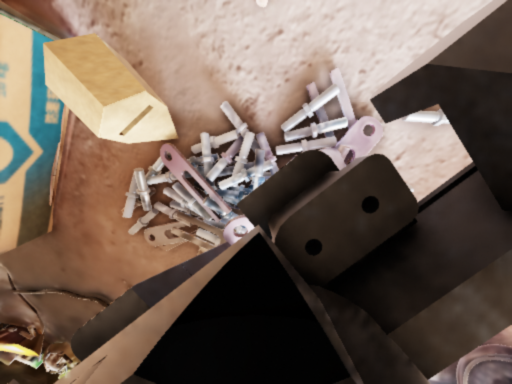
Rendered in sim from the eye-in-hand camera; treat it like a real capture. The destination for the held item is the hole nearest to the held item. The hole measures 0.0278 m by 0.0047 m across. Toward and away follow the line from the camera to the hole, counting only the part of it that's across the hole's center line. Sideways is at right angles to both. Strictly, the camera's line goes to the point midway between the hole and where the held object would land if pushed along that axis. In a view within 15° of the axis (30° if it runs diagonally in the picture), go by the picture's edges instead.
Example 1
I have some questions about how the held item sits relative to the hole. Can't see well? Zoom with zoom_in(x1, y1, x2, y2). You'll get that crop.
zoom_in(10, 0, 280, 270)
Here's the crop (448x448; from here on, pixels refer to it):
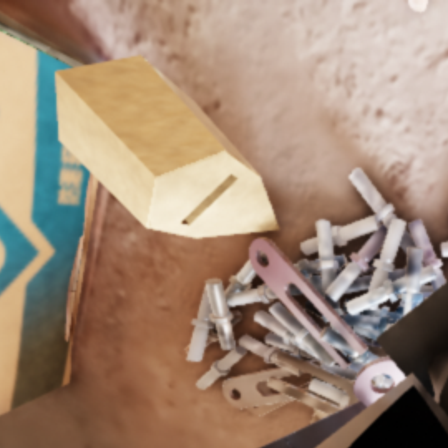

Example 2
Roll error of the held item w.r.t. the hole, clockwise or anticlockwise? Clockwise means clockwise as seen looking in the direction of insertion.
Anticlockwise

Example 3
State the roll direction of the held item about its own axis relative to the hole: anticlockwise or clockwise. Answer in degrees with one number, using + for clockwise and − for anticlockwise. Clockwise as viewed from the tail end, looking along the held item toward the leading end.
-9

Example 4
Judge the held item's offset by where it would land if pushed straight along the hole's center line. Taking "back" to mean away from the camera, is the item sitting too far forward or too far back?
too far forward

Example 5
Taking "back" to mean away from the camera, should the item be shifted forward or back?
back

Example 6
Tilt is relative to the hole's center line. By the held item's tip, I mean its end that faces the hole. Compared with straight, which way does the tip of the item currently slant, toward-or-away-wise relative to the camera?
Toward the camera

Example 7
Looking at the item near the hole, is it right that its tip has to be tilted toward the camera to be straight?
No

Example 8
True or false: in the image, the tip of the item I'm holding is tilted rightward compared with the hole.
False

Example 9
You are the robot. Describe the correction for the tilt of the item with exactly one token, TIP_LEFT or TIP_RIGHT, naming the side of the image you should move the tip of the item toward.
TIP_RIGHT
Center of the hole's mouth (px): (209, 200)
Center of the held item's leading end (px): (365, 366)
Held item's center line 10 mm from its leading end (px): (382, 381)
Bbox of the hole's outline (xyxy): [179, 173, 238, 225]
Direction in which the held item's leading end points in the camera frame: [-0.61, -0.70, -0.38]
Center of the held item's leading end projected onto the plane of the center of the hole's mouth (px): (193, 180)
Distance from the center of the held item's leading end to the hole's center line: 13.5 mm
